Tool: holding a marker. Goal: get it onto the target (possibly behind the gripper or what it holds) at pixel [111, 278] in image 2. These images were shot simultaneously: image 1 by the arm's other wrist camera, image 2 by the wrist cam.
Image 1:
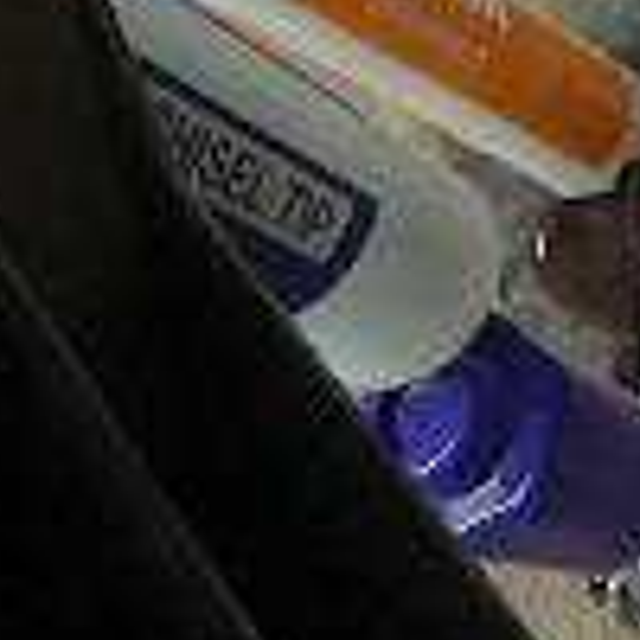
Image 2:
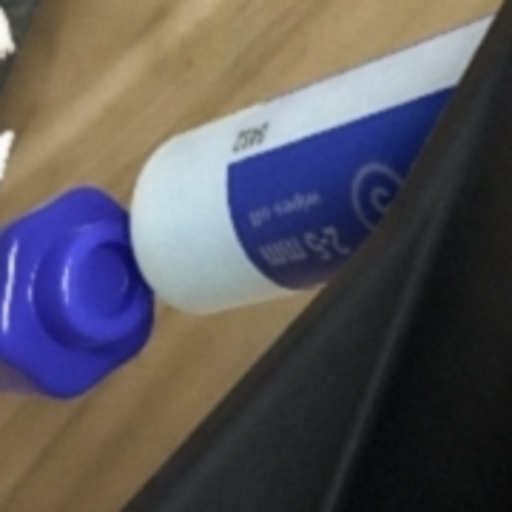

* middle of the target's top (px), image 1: [412, 411]
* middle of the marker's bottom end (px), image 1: [401, 277]
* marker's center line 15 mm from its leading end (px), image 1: [287, 211]
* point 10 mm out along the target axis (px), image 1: [335, 381]
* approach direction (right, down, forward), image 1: [0.69, 0.27, 0.68]
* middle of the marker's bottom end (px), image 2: [200, 219]
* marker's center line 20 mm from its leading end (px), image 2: [324, 181]
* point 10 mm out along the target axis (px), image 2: [162, 264]
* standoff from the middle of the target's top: 0.004 m
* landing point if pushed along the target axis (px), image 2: [182, 225]
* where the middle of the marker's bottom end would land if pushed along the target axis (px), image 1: [428, 289]
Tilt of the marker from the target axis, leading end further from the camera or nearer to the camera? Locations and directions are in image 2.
nearer
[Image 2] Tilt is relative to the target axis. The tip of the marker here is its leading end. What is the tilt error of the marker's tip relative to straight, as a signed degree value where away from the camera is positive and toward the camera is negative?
-4°
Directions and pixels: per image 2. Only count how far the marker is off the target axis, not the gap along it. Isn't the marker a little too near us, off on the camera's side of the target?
No
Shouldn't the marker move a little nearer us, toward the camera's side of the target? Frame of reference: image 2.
Yes
